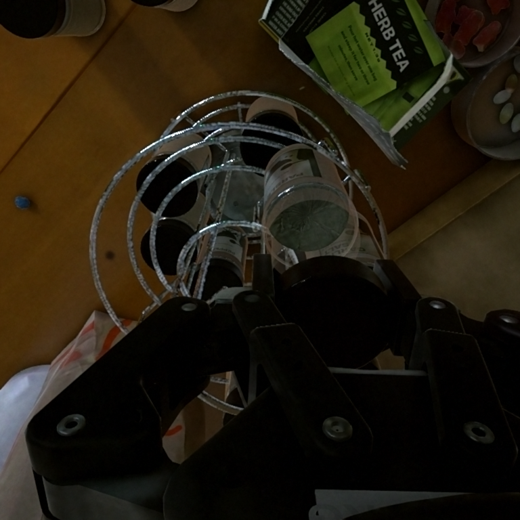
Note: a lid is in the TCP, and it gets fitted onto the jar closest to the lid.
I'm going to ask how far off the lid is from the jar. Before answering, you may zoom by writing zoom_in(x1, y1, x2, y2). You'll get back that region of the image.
zoom_in(160, 120, 440, 400)
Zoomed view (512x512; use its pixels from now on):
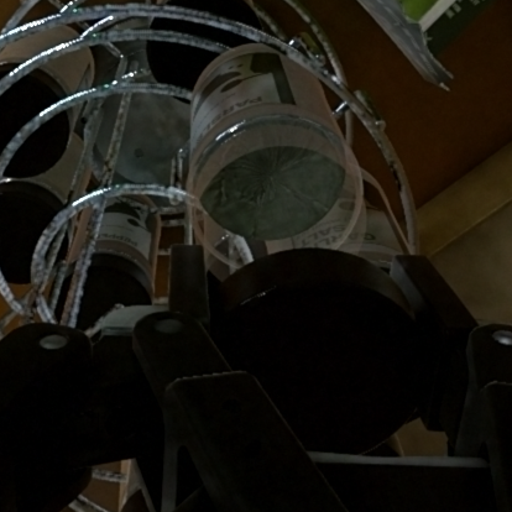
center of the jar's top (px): [274, 201]
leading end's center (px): [303, 342]
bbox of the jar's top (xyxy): [186, 115, 363, 277]
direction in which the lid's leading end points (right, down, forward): [0.02, -0.49, 0.87]
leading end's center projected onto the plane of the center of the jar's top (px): [283, 240]
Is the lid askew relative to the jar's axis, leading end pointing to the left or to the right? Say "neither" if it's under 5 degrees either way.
neither
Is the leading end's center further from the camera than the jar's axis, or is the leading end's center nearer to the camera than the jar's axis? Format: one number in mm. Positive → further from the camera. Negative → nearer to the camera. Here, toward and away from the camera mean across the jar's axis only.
11
